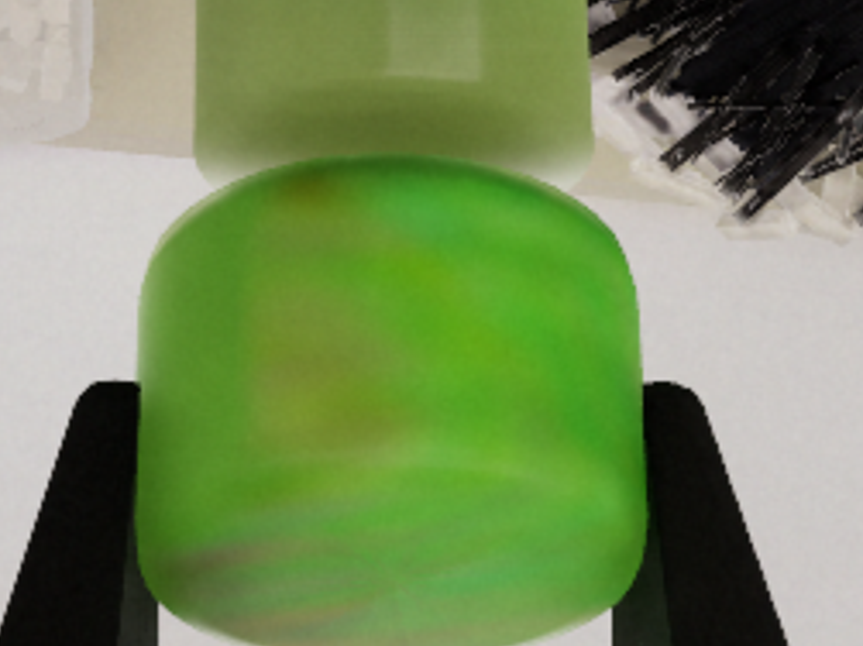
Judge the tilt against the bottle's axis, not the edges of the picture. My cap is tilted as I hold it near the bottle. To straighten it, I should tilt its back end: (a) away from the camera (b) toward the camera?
a
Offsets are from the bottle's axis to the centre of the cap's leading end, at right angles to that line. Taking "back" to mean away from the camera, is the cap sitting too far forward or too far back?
too far back
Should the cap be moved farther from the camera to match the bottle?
No
